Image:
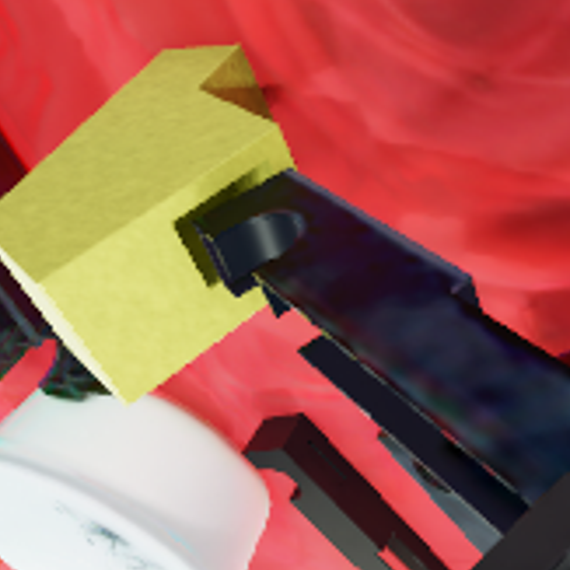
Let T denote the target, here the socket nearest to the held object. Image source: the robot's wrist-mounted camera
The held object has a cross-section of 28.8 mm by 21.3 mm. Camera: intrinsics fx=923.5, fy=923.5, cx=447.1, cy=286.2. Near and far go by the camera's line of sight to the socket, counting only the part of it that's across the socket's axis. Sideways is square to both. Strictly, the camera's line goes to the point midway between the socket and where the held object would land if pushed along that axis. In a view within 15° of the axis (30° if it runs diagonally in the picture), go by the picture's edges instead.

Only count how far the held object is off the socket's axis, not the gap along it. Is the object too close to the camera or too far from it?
Too far
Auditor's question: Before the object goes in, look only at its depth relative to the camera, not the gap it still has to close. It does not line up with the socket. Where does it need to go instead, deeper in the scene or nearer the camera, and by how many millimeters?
Nearer the camera, 3 mm
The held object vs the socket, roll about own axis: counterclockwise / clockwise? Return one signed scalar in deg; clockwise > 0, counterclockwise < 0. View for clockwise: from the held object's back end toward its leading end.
2
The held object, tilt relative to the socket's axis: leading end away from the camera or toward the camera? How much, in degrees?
4 deg away
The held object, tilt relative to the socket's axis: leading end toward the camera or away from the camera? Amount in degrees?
4 deg away
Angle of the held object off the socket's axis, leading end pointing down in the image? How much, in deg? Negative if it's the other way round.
-3
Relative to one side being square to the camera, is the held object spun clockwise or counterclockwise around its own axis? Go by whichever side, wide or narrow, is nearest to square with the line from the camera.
Clockwise
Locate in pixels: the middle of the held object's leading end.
(257, 227)
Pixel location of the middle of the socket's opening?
(238, 224)
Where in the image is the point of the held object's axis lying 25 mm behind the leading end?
(302, 261)
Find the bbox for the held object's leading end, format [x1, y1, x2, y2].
[191, 166, 316, 288]
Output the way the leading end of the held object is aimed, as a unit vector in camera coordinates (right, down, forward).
[-0.58, -0.37, 0.72]
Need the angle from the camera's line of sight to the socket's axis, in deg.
35
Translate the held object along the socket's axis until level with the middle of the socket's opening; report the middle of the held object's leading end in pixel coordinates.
(251, 224)
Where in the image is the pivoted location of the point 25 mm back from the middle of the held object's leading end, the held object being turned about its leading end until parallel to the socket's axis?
(309, 259)
